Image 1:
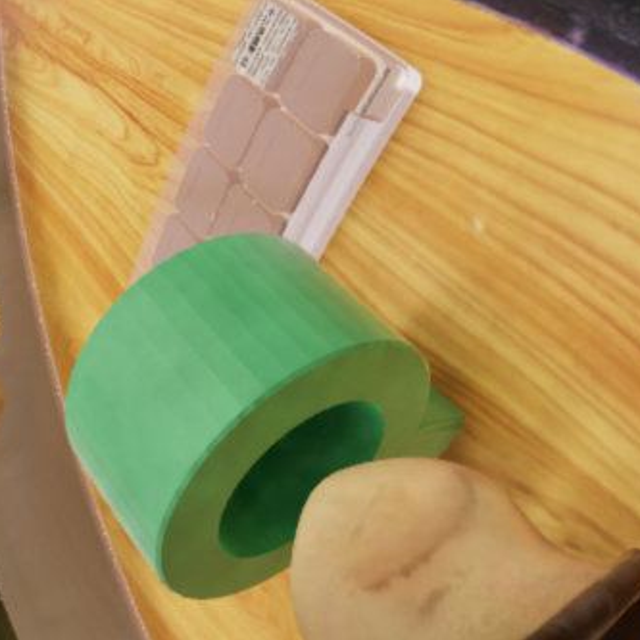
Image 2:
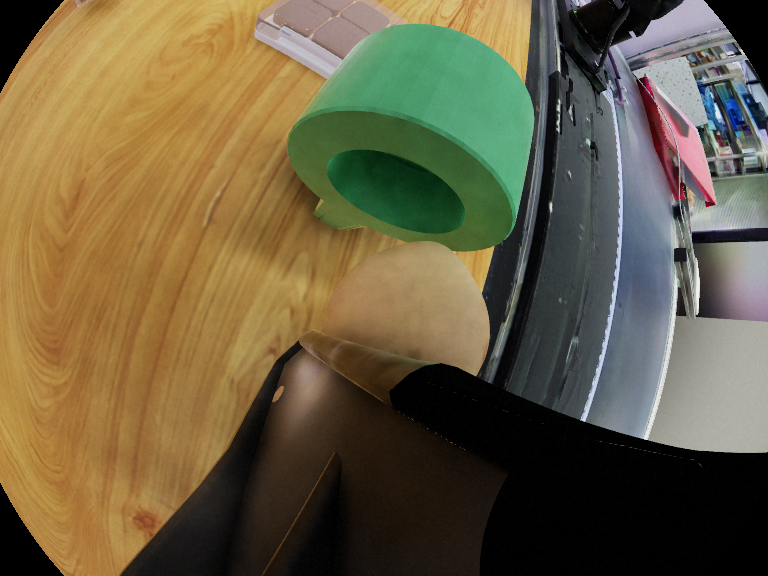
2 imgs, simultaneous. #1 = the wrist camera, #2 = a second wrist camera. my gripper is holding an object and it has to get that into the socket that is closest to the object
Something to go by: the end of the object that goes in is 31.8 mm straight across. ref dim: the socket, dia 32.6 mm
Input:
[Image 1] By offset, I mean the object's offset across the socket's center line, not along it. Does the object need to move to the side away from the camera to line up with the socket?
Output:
Yes

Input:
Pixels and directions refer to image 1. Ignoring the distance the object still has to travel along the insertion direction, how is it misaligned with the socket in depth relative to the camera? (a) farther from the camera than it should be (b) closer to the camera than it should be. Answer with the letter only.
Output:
b

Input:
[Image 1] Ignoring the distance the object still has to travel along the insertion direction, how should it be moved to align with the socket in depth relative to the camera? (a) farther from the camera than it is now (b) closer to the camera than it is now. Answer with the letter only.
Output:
a
